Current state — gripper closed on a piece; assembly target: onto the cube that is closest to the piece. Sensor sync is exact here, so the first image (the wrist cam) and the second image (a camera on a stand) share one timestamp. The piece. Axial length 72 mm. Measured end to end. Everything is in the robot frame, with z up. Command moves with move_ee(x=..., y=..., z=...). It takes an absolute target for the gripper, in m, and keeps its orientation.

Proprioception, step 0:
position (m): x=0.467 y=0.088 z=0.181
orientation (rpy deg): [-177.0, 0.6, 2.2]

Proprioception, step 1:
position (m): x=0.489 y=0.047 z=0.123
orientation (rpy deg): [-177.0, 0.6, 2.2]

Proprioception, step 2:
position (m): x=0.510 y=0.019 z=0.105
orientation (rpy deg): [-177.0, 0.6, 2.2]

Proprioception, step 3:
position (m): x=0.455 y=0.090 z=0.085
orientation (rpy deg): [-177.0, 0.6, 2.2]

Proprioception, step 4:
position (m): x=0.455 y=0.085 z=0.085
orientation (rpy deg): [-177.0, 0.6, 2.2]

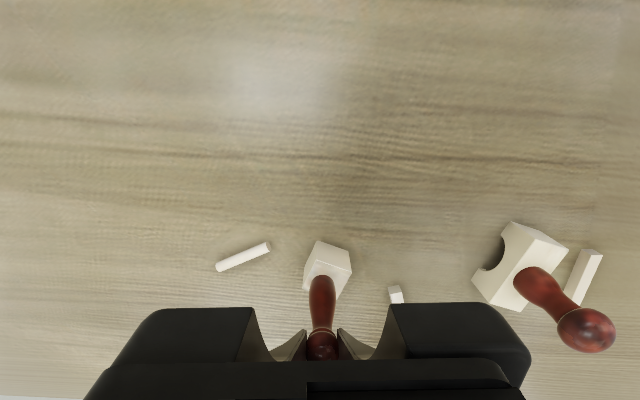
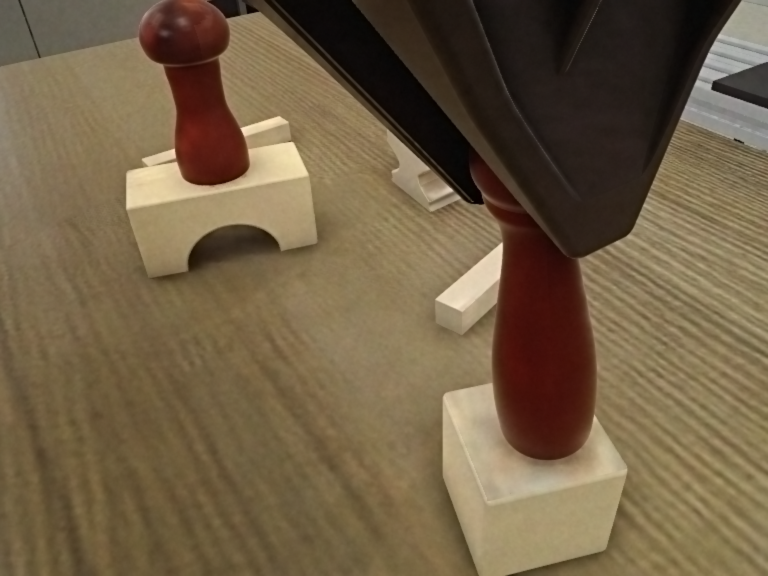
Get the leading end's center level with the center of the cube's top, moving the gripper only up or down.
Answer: move_ee(x=0.455, y=0.085, z=0.082)

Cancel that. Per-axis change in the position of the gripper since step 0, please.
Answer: x=-0.012 y=-0.003 z=-0.096
